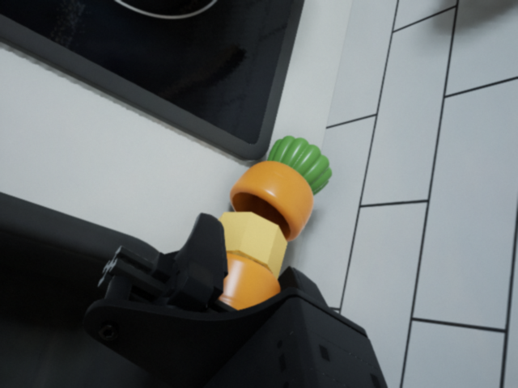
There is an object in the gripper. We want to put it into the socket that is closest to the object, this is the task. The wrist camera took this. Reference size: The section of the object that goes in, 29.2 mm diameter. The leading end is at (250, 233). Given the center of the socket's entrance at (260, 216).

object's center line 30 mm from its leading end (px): (228, 298)
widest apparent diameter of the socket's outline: 69 px
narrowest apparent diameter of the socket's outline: 30 px
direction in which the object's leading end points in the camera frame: [0.26, -0.77, 0.59]
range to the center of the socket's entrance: 22.0 cm
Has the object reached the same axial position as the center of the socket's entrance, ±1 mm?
no
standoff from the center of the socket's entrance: 14.0 mm
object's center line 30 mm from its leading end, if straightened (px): (207, 290)
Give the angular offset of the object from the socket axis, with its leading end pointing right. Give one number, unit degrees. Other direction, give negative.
-16
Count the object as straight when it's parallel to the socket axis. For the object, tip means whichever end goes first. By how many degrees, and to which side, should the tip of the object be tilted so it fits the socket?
16° to the right
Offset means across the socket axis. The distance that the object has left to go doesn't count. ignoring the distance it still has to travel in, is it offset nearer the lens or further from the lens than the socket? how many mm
nearer the lens, 10.1 mm
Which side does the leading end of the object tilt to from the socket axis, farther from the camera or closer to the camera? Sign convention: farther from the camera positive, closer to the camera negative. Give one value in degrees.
9
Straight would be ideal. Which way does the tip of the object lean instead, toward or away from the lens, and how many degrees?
Away from the lens, 9°
